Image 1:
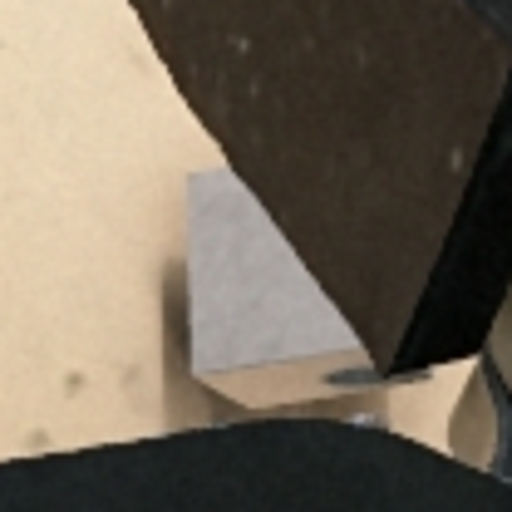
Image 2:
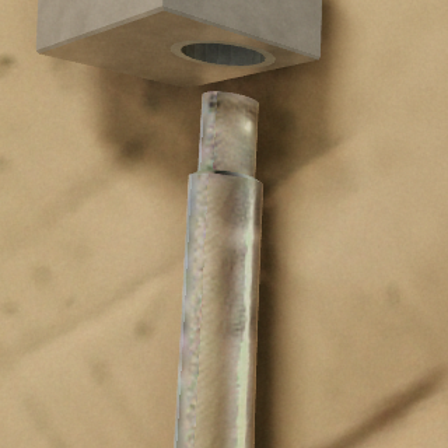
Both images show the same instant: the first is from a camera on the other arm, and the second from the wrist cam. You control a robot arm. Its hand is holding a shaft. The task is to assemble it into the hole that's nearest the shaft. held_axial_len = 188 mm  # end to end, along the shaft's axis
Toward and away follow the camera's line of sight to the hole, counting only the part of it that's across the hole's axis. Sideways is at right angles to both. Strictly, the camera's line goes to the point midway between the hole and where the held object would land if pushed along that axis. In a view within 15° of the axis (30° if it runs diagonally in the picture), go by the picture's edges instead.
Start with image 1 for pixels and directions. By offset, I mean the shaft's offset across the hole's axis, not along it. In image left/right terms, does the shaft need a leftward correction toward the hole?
Yes
